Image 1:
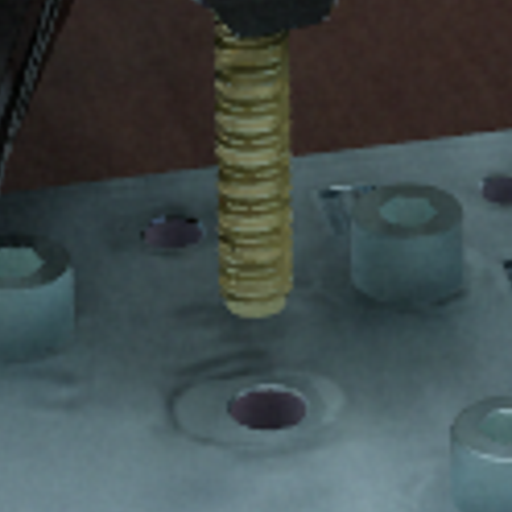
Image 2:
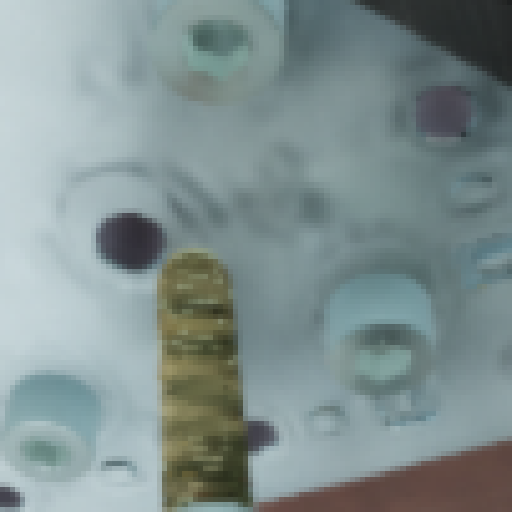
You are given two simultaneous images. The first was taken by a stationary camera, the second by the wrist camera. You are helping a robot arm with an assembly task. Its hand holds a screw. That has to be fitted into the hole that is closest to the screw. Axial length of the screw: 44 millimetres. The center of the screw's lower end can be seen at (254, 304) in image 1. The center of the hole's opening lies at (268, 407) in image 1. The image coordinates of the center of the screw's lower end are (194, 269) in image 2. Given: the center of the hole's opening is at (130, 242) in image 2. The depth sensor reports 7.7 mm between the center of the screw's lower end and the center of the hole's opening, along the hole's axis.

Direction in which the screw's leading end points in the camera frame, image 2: [-0.06, -0.63, 0.78]

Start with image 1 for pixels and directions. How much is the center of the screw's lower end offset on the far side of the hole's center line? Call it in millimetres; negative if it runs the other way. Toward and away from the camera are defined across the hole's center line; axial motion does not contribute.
+8.4

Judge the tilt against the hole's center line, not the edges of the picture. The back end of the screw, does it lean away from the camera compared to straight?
Yes

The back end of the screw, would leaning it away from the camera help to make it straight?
No
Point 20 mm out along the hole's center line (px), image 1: (264, 246)
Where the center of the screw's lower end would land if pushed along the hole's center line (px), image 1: (256, 365)
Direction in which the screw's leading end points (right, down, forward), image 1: [0.02, 0.89, 0.45]
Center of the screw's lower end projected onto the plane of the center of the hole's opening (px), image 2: (199, 223)

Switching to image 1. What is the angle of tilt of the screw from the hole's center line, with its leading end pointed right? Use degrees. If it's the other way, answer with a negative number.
-0.7

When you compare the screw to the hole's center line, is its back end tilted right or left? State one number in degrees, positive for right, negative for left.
+0.7
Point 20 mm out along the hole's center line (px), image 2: (109, 371)
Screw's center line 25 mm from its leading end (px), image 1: (251, 88)

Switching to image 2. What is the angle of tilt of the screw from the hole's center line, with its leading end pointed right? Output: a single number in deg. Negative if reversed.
-6.1

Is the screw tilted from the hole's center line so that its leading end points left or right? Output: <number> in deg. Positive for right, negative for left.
-6.1

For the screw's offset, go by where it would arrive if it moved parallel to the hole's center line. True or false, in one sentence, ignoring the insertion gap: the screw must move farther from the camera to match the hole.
True, it must move farther from the camera.

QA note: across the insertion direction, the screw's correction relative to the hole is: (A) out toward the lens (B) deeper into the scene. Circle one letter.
B
